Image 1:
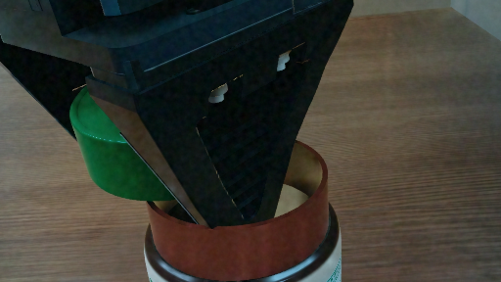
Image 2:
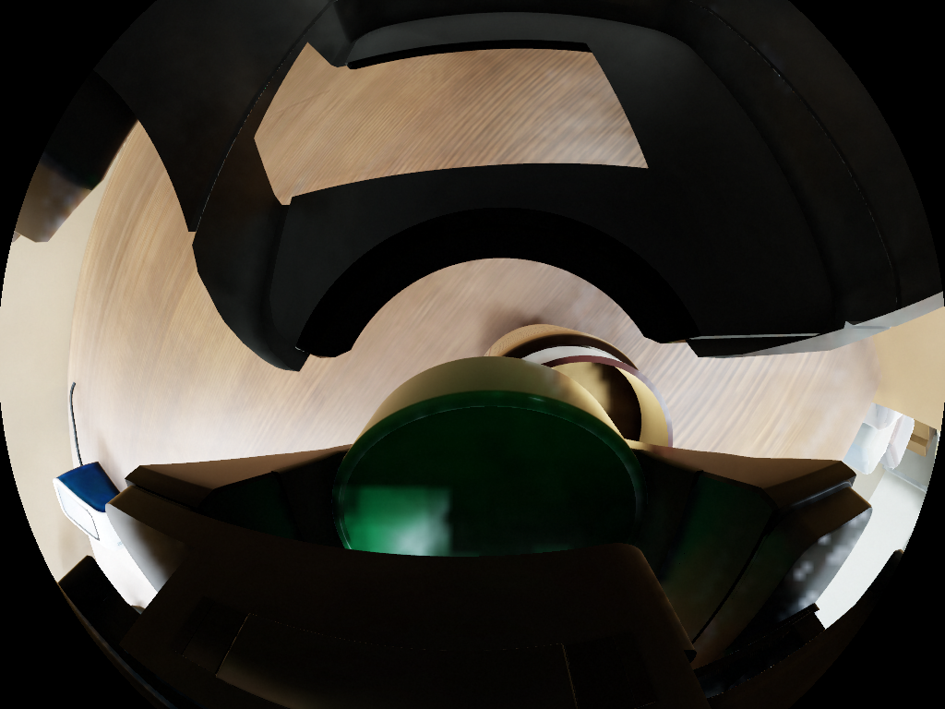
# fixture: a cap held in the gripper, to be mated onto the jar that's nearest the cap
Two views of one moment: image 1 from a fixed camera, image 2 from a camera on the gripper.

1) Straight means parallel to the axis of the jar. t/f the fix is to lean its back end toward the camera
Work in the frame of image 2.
true

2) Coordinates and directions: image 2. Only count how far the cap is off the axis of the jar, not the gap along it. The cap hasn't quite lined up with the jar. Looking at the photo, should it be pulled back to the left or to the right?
It should be pulled back to the right.
